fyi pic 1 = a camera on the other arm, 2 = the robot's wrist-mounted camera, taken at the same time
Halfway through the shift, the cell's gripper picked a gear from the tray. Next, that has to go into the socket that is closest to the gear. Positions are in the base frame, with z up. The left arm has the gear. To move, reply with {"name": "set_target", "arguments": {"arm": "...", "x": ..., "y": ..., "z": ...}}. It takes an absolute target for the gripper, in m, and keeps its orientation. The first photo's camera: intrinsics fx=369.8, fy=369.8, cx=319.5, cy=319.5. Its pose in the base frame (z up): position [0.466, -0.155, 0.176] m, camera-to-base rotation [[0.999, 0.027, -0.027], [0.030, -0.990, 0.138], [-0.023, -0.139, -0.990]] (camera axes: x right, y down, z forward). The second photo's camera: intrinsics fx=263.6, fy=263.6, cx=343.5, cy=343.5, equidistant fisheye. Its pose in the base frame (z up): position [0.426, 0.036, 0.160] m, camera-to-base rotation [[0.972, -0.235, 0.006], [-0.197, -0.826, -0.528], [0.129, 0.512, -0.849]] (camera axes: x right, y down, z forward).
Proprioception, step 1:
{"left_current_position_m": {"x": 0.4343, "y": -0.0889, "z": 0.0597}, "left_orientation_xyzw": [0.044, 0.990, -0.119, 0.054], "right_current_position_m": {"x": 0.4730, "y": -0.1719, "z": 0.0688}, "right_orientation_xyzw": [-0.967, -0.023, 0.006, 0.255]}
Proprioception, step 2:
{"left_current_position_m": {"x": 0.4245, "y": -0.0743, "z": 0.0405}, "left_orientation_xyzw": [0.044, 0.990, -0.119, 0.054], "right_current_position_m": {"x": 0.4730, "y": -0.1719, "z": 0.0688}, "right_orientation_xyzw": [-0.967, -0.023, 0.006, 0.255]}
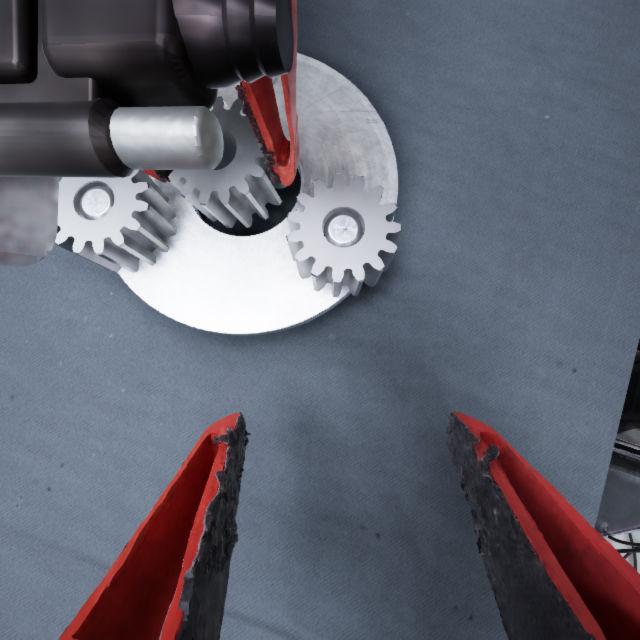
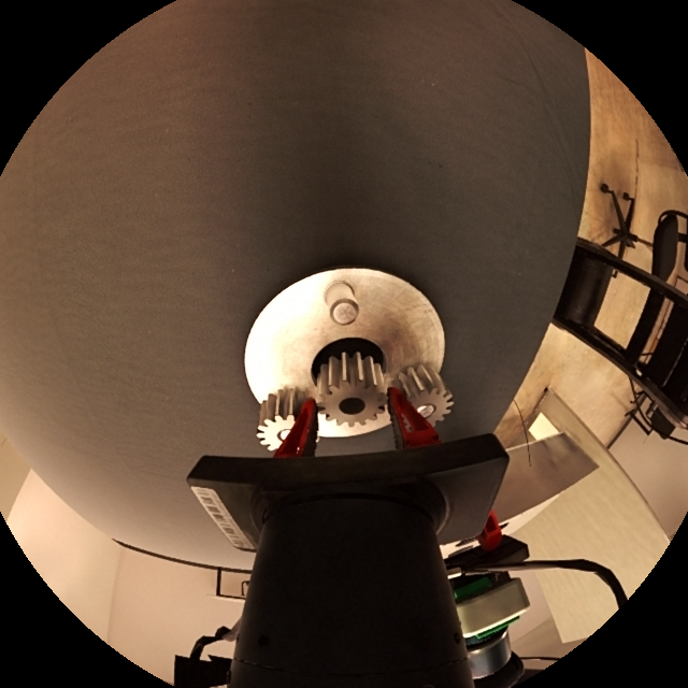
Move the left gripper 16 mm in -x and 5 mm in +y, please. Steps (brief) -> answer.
Now at {"x": 0.4245, "y": -0.0743, "z": 0.0405}
Move by {"x": -0.0160, "y": 0.0050, "z": 0.0000}
x: 0.4245 - 0.0160 = 0.4085
y: -0.0743 + 0.0050 = -0.0693
z: 0.0405 + 0.0000 = 0.0405
Answer: {"name": "set_target", "arguments": {"arm": "left", "x": 0.4085, "y": -0.0693, "z": 0.0405}}
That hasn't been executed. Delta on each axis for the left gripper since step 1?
{"x": -0.0098, "y": 0.0146, "z": -0.0192}
